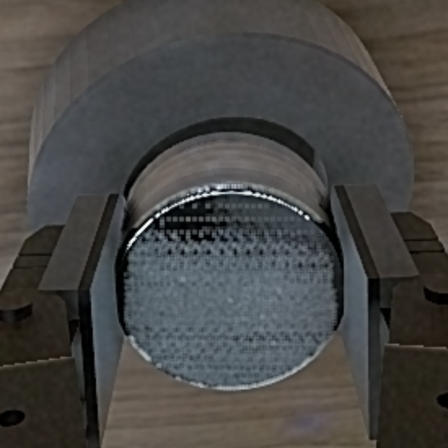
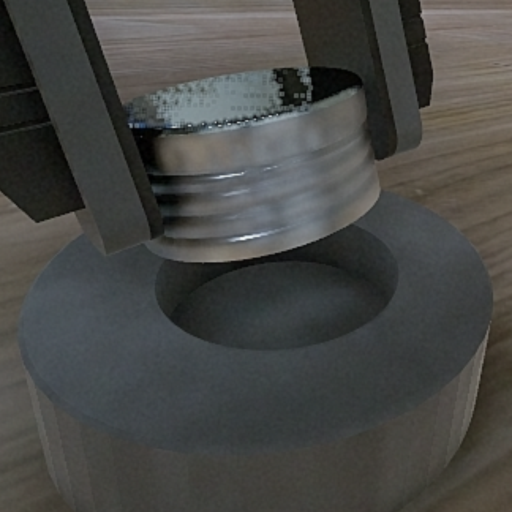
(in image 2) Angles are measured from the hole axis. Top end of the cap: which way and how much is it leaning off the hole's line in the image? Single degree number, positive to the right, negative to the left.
-11.7°
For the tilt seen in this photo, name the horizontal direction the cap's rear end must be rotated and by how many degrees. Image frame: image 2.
Right, 11.7°
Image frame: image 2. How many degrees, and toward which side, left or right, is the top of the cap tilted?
11.7 degrees, left
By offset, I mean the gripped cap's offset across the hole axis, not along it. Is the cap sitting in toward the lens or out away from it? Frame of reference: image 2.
out
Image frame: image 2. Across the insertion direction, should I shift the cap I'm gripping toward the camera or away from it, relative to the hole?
I should shift it toward the camera.
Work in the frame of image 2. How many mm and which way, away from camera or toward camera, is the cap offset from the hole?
2.6 mm away from the camera.
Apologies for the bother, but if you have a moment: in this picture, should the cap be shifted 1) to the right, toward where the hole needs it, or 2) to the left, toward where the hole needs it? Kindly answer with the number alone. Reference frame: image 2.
1
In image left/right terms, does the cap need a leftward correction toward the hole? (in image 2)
No
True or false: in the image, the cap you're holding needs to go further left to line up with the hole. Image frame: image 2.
False
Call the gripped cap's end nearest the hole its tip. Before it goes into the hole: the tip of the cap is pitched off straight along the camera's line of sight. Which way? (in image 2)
Toward the lens
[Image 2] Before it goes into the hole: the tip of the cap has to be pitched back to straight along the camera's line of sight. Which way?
Away from the lens
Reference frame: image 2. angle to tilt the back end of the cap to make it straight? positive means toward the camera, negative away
+8.0°
